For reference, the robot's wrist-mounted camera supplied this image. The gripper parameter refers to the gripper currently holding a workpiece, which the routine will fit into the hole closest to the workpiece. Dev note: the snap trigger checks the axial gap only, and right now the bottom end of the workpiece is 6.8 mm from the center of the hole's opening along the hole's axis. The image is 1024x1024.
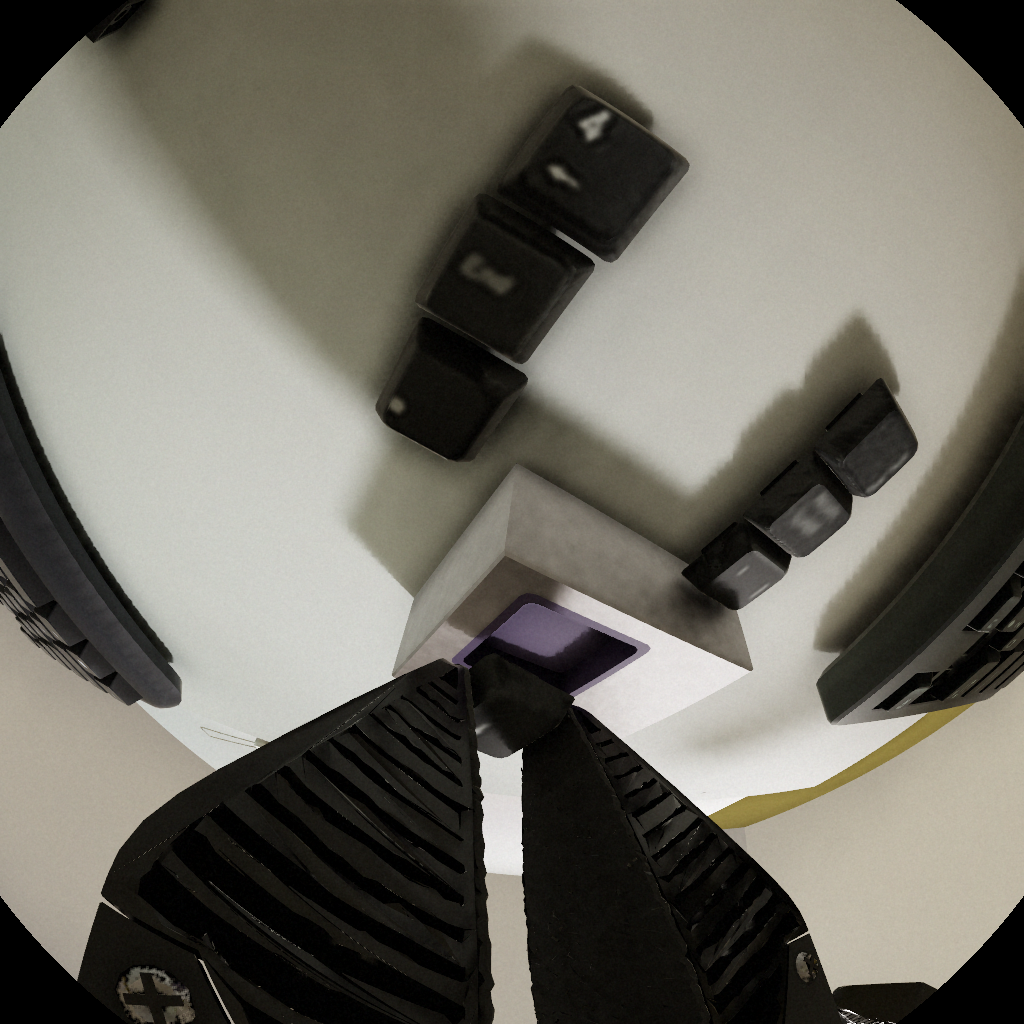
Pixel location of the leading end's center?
(497, 680)
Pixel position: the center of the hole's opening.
(548, 657)
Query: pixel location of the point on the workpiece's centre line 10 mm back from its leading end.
(498, 729)
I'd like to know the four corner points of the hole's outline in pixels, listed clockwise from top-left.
(460, 661), (529, 600), (641, 649), (561, 698)
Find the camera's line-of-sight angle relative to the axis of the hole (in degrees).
58.2
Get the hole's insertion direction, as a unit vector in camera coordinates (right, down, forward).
[0.09, -0.63, 0.77]
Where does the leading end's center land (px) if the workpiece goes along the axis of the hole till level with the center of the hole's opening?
(501, 647)
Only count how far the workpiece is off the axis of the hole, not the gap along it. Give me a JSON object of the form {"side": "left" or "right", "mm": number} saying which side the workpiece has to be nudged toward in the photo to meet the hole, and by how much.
{"side": "right", "mm": 8}
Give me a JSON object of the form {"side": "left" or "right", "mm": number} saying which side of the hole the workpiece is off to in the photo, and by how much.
{"side": "left", "mm": 8}
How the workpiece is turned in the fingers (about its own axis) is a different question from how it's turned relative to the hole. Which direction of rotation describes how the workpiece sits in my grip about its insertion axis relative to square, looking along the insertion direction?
Clockwise
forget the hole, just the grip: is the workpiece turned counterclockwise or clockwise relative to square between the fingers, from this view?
clockwise
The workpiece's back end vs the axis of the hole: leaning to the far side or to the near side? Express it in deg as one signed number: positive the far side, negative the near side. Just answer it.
-12.0
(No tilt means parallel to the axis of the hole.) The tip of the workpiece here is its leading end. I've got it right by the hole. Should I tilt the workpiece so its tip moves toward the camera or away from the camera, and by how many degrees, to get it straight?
Tip toward the camera, 12.0°
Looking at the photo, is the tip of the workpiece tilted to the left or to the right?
To the left.
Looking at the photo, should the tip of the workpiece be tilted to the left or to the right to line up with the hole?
To the right.
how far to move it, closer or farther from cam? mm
farther, 2 mm
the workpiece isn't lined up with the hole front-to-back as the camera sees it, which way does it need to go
back, away from the camera
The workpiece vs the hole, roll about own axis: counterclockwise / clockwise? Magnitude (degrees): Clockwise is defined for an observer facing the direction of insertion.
9.1° clockwise
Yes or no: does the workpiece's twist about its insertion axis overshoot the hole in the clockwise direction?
Yes
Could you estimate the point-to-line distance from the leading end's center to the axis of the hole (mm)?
9
